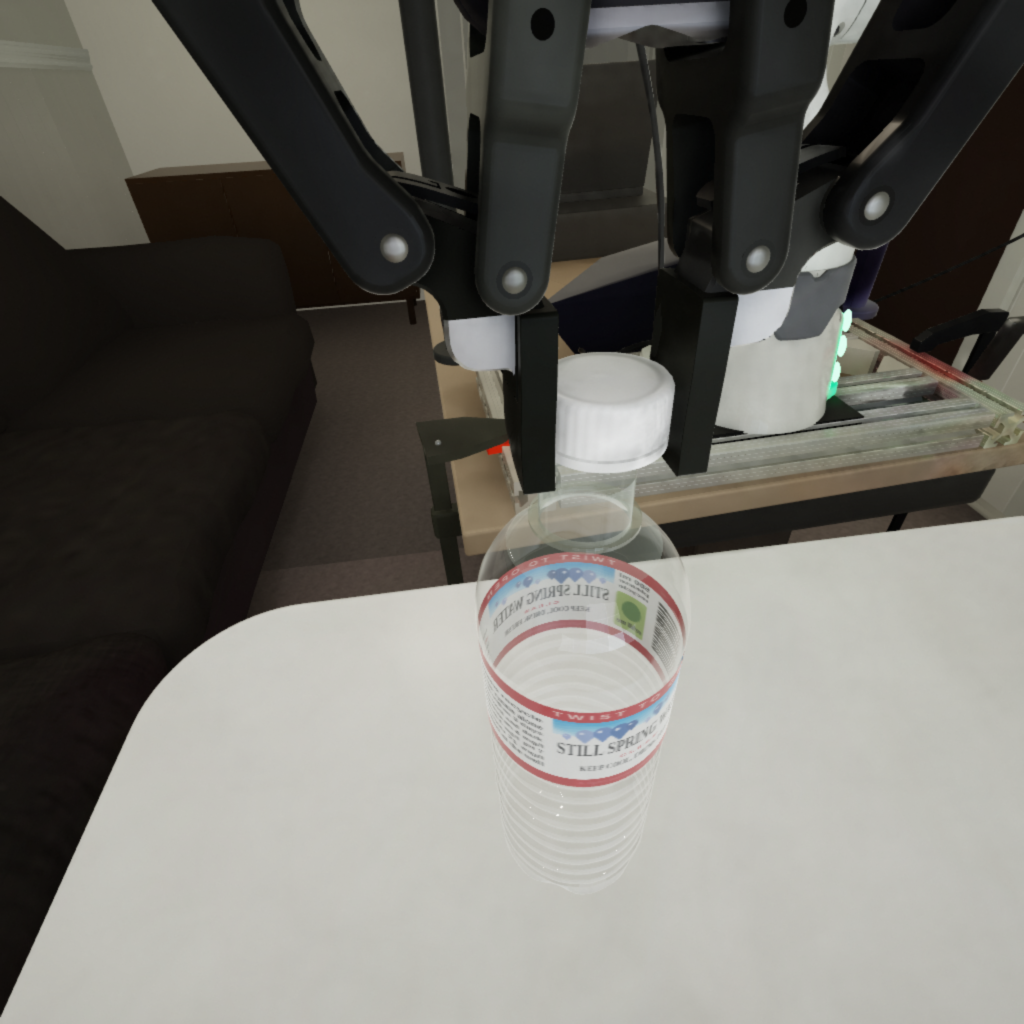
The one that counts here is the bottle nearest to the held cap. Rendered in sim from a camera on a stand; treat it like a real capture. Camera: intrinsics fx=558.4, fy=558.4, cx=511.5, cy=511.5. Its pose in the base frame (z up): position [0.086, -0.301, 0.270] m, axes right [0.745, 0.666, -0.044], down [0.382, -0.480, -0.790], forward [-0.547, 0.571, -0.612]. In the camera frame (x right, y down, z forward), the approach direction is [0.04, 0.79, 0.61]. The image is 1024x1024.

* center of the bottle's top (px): (584, 512)
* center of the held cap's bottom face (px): (601, 437)
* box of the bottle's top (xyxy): [528, 479, 642, 549]
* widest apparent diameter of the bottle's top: 114 px
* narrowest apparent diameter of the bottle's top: 70 px
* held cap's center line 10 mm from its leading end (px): (604, 396)
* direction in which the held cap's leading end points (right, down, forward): [0.04, 0.78, 0.62]
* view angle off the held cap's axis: 59.3 degrees
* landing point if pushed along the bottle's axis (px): (596, 529)
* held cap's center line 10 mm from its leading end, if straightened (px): (604, 396)

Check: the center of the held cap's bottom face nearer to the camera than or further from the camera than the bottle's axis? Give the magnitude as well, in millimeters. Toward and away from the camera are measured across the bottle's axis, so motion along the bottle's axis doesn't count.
nearer, 6.8 mm

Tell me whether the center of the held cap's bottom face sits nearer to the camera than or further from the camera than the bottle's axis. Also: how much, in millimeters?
nearer, 6.8 mm

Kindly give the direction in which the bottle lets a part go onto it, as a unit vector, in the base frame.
[0.00, 0.00, -1.00]

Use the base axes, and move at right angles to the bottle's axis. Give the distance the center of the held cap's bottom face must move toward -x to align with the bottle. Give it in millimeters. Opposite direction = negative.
6.4

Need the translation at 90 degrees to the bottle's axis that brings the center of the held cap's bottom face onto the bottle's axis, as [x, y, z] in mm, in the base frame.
[-6.4, 3.9, 0.0]

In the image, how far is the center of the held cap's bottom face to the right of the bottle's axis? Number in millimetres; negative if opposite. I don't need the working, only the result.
3.1

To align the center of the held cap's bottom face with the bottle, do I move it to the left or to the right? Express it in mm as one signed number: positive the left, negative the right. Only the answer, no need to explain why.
3.1

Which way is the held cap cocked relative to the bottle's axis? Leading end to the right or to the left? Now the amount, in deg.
left, 0.5 degrees
